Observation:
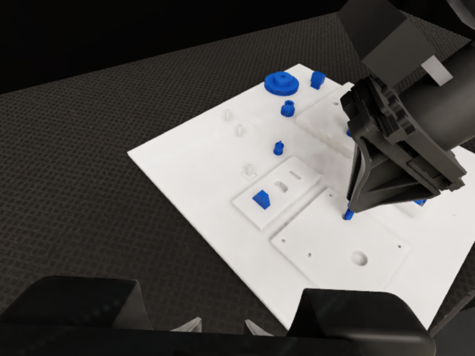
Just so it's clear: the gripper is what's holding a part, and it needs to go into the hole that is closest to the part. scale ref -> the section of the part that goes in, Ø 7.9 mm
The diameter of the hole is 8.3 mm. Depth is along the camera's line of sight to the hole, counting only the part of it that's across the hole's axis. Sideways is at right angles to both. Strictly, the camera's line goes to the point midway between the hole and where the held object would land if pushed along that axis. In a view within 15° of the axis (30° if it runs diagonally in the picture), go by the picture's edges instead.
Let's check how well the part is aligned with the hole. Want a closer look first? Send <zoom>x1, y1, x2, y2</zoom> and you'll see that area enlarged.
<zoom>290, 160, 390, 260</zoom>
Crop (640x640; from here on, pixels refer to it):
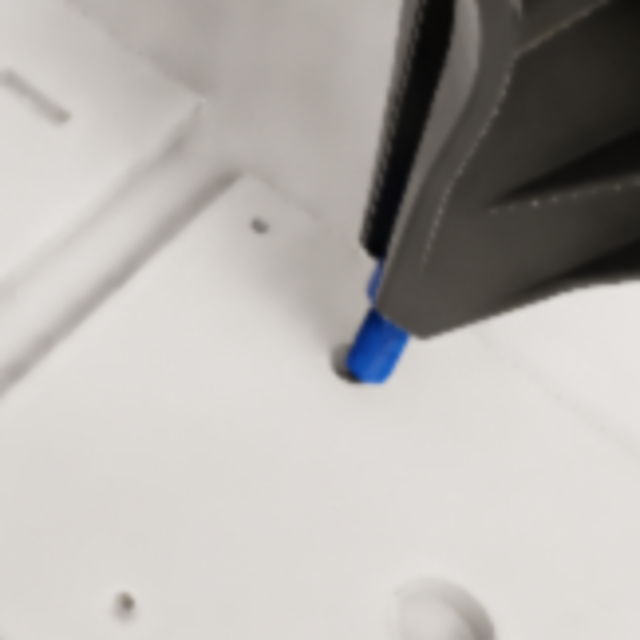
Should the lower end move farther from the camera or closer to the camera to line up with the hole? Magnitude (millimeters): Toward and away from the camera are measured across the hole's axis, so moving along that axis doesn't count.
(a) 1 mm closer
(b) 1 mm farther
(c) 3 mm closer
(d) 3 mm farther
d
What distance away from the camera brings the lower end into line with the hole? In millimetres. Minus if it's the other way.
3
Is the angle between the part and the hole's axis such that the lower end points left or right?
Right
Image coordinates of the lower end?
(367, 367)
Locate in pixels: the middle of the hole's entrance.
(352, 363)
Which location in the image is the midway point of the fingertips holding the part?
(388, 291)
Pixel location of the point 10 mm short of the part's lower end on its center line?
(384, 333)
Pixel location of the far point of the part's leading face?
(377, 353)
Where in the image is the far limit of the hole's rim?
(363, 348)
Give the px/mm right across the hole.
5.9
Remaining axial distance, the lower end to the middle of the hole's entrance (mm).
5 mm
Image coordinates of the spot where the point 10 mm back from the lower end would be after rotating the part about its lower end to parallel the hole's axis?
(388, 338)
